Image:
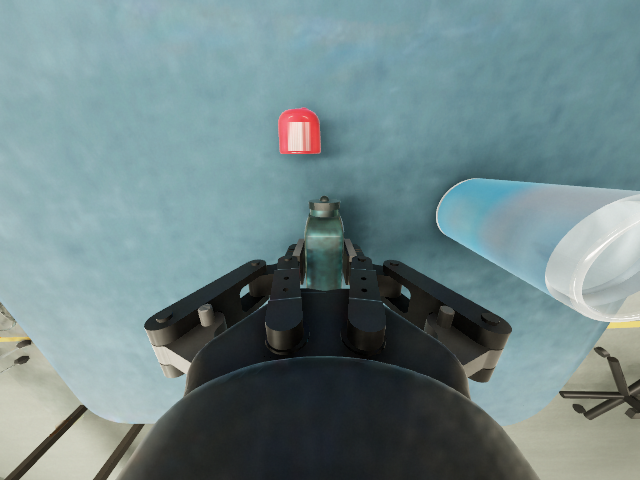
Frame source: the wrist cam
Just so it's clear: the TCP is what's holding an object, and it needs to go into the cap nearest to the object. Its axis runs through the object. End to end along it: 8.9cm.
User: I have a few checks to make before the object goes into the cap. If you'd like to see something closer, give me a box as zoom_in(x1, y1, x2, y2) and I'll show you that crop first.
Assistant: zoom_in(230, 110, 420, 300)
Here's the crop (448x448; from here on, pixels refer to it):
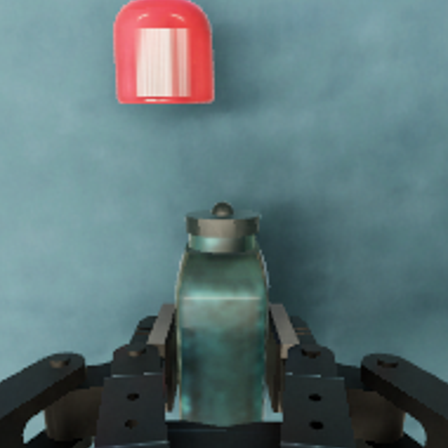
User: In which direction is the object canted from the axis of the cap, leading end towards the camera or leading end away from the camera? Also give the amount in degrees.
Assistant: 6° away
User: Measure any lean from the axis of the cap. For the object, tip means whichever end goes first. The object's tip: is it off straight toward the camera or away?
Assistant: Away, by 6°.
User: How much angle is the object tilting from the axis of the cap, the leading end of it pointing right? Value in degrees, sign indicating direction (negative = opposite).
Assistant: 1
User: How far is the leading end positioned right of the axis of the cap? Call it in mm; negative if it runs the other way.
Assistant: 16.1
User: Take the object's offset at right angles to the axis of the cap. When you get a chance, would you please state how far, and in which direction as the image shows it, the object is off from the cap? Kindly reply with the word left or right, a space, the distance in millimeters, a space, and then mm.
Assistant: right 16.1 mm
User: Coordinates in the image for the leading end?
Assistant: [222, 201]
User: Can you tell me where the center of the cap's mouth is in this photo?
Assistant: [166, 102]
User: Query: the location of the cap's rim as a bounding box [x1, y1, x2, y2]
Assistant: [125, 102, 207, 103]
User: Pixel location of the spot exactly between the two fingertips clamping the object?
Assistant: [222, 335]
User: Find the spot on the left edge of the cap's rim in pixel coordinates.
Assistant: [124, 103]
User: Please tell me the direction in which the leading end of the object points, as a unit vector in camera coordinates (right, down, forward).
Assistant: [0.00, -0.94, -0.34]
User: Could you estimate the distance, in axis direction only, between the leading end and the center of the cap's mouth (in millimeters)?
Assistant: 27.7
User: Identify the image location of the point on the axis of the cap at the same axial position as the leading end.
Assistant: [171, 196]
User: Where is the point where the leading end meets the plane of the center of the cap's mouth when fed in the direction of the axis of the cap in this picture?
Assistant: [222, 102]
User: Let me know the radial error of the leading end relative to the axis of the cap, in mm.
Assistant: 18.3
